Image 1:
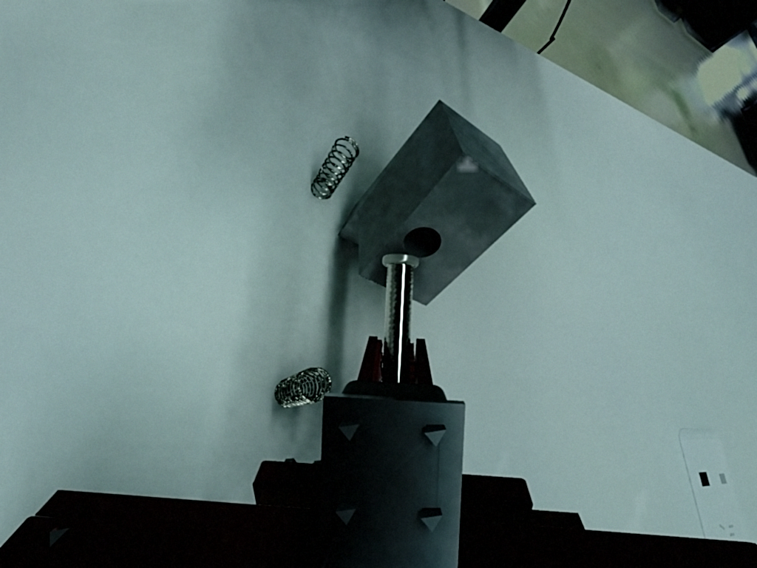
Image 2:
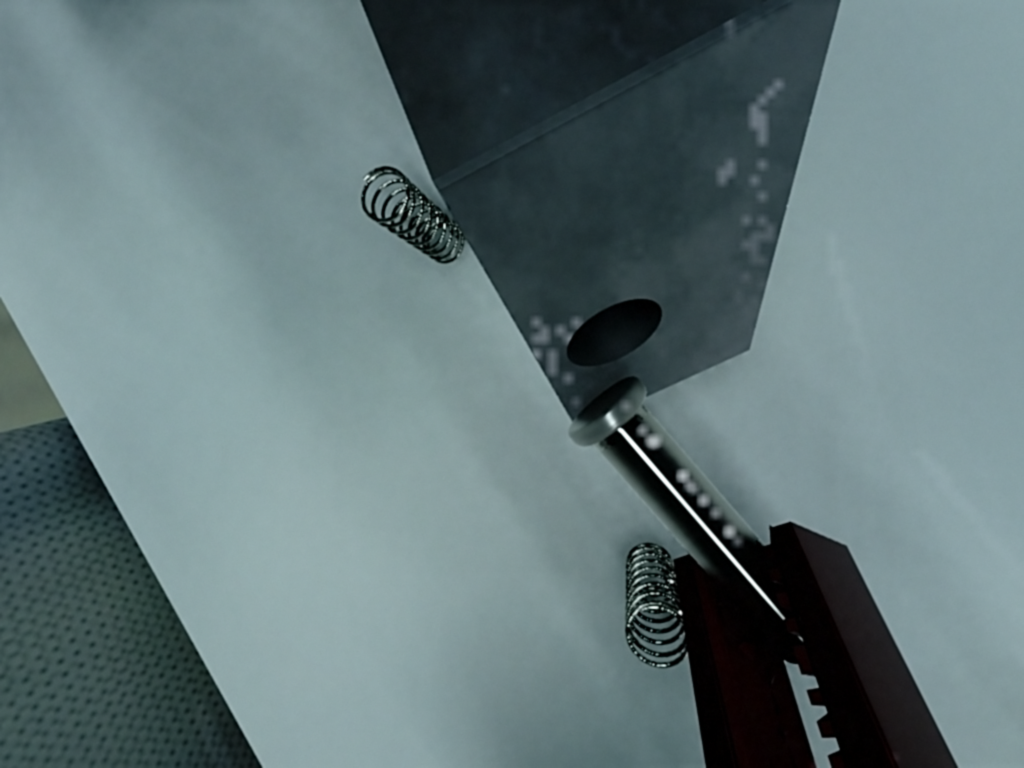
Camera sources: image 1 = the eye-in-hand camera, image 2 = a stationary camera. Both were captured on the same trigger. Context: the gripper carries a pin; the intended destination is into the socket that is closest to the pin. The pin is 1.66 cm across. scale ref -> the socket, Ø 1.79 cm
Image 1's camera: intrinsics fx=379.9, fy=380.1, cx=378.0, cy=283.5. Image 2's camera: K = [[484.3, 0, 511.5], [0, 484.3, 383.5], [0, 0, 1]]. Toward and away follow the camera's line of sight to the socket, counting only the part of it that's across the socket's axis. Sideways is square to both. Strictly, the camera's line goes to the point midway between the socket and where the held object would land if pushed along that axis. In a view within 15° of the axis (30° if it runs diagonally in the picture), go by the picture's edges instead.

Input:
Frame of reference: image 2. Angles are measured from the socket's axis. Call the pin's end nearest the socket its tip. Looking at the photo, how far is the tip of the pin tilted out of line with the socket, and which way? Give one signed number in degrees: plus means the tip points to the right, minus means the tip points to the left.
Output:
-13°

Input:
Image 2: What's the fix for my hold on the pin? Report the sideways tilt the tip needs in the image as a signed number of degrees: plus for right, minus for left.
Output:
13°

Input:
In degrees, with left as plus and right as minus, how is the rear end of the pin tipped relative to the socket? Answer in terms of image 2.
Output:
-13°

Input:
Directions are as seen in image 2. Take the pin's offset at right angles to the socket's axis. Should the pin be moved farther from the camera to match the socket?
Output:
No

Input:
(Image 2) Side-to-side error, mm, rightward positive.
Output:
-7.9 mm

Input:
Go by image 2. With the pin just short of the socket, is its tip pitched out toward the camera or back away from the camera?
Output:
Out toward the camera

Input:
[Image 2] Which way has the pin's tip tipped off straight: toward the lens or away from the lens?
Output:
Toward the lens, by 35°.

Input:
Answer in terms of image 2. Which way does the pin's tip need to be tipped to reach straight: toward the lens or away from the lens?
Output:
Away from the lens, by 35°.
